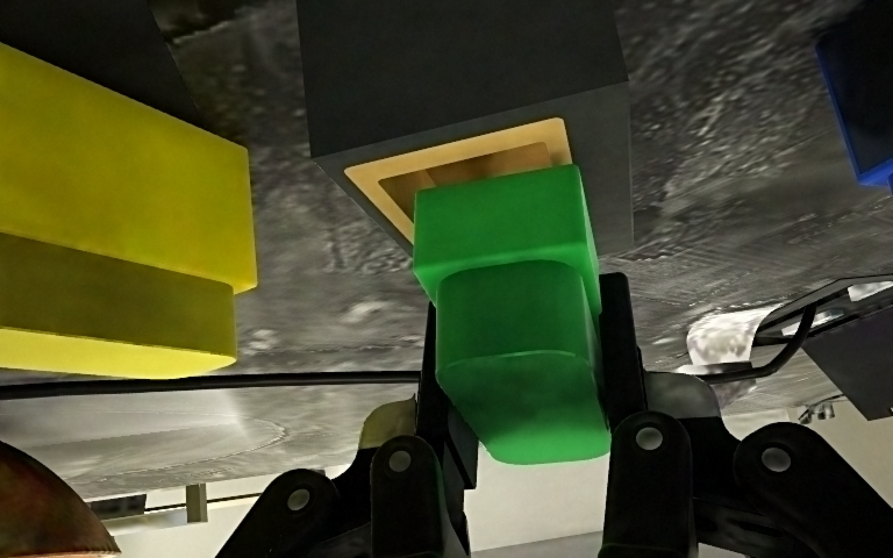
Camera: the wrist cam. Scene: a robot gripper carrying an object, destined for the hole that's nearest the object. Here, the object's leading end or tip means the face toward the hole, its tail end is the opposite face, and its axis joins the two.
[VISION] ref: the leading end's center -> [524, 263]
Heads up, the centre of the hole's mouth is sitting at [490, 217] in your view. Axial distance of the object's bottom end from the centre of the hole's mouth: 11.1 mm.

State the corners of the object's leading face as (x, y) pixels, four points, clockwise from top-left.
[413, 190], [577, 162], [610, 319], [487, 334]
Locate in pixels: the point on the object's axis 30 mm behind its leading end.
[532, 390]
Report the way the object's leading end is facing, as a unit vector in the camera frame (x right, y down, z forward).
[0.00, -0.86, 0.52]
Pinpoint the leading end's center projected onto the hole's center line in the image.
[498, 264]
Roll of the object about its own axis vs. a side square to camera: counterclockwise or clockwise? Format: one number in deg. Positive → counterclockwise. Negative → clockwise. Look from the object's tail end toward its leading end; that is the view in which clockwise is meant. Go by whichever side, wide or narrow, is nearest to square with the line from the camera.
9
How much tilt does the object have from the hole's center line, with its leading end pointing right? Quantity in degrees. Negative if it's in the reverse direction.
6
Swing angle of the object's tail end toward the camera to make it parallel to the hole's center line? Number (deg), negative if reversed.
-15
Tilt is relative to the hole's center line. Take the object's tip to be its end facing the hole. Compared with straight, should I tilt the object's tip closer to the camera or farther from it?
Closer to the camera.
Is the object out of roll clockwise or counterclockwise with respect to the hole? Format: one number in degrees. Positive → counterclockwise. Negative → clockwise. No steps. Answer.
1
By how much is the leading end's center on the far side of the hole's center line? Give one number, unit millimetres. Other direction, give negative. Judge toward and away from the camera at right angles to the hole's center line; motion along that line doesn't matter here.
2.2
